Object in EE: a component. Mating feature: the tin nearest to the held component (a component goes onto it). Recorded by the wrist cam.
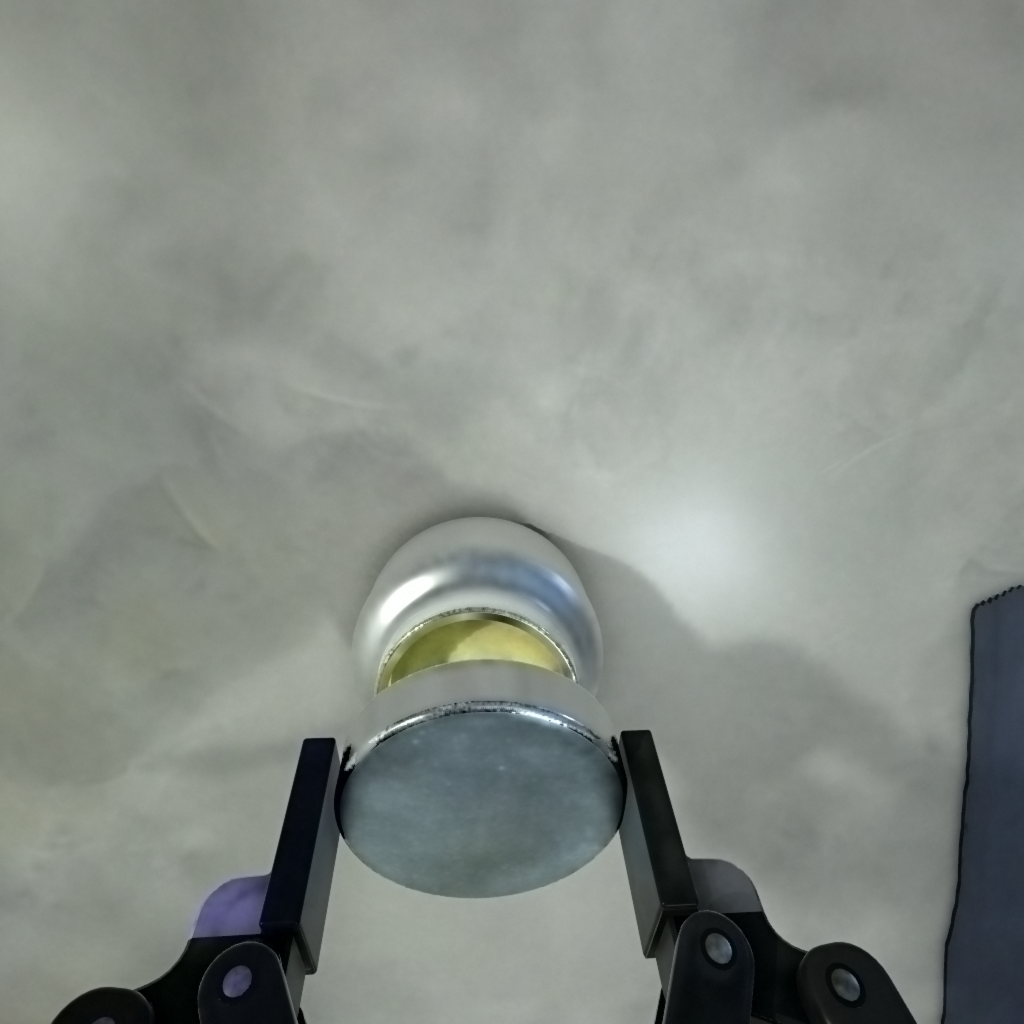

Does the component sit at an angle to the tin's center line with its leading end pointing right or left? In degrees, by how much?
left, 1 degree

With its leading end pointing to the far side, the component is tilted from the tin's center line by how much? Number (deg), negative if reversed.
-14

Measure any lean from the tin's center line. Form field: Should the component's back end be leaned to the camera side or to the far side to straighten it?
The back end should be leaned 14° to the camera side.

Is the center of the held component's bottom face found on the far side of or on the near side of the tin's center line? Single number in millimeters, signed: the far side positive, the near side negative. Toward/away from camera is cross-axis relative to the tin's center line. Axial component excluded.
-4.5

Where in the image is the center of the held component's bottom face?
(482, 762)

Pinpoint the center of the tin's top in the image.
(477, 704)

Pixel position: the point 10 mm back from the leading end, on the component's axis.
(483, 800)

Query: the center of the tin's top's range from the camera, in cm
18.7 cm

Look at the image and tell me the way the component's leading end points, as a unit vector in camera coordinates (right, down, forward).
[-0.06, -0.47, 0.88]

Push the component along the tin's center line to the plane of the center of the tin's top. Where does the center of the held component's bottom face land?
(482, 690)

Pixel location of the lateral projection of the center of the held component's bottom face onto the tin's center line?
(475, 779)

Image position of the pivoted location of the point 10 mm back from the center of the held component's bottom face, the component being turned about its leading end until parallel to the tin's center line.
(482, 791)
